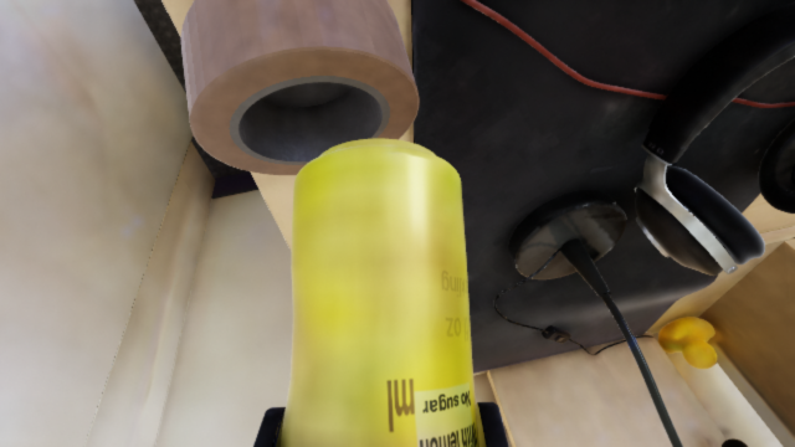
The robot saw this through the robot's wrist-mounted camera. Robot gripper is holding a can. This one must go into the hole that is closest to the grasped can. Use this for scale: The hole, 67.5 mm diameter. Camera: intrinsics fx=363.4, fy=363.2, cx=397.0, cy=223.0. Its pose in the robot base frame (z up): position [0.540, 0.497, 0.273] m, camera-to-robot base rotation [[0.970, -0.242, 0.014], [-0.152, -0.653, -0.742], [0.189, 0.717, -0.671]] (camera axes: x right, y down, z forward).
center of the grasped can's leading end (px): (378, 167)
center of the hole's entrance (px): (314, 128)
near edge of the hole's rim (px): (298, 84)
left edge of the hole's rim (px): (243, 142)
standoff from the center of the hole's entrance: 35 mm
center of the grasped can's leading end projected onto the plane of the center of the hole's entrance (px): (360, 95)
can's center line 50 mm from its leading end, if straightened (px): (408, 287)
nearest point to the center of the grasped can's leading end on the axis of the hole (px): (328, 195)
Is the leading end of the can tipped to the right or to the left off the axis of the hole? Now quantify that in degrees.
right, 12.8°
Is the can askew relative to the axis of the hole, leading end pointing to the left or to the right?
right
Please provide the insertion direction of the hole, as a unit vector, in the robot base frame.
[0.00, 0.47, -0.88]
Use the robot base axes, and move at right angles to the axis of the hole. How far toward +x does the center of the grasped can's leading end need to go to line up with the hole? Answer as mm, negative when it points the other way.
-25
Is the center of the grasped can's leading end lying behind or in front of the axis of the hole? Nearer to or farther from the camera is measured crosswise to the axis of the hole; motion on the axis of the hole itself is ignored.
in front
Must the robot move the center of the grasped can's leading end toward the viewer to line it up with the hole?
no
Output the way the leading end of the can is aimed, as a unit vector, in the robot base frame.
[0.22, 0.43, -0.87]
